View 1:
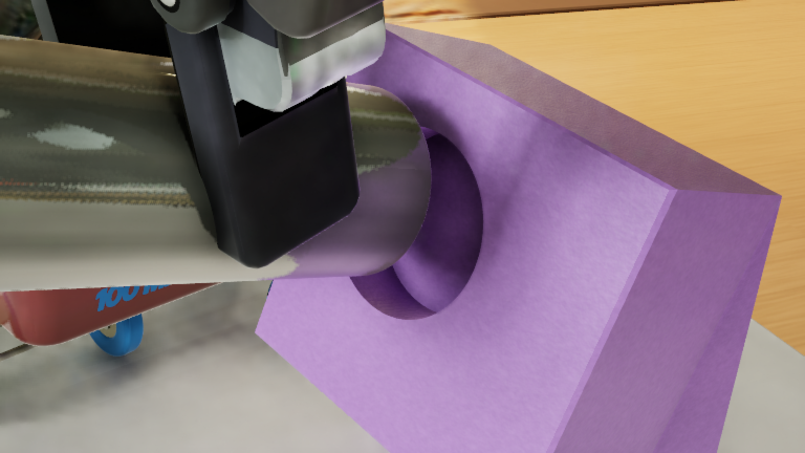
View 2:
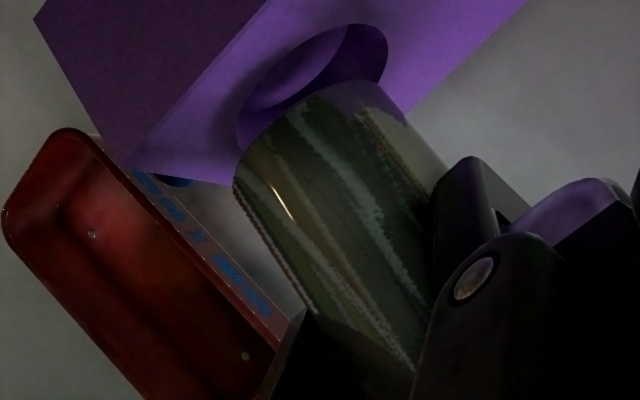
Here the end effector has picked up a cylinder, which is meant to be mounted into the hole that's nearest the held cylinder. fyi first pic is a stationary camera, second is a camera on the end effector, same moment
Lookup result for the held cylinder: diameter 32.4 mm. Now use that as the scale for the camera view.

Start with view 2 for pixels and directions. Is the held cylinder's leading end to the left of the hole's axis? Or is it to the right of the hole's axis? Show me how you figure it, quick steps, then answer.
Leading end at [309, 145], hole at [314, 96]
Gap along the axis ≈ 9.4 mm
Pushed straight in, it lands at [282, 109]
Its miss has a component of 33.3 px to the left
Scale that way ≈ 5.35 px/mm
Offset = 33.3 / 5.35 = 6.2 mm
=> Left
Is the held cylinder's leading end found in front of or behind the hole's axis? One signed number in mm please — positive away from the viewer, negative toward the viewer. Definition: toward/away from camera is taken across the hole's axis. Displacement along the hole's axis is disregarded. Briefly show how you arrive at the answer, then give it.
View 2: leading end at [309, 145], hole at [314, 96]
View 1: leading end at [361, 180], hole at [406, 222]
Let g be the gap along the axis, d the offset away from view 2's camera, and s the offset to the right in view 2
s ≈ -6.2 mm
In view 2 it looks 6.2 mm out along the axis: 0.87 g + 0.48 d + 0.01 s = 6.2
In view 1 it looks -7.1 mm across the axis (down is positive): 0.74 d + 0.67 s = -7.1
Solving: g = 9.4 mm, d = -4.0 mm
=> -4.0
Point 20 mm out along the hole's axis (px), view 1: [324, 221]
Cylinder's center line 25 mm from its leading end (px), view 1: [248, 175]
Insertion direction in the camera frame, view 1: [0.66, 0.00, 0.75]
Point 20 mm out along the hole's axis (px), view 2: [376, 174]
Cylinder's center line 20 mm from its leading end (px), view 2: [374, 232]
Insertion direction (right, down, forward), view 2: [-0.55, -0.76, 0.36]
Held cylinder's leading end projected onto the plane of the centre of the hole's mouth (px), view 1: [398, 182]
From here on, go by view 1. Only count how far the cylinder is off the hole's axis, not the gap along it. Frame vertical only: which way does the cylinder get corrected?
Toward the bottom
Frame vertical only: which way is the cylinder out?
Toward the top
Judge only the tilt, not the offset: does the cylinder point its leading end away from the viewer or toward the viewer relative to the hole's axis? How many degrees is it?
0 degrees
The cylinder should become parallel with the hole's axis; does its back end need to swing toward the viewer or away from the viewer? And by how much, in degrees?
0 degrees
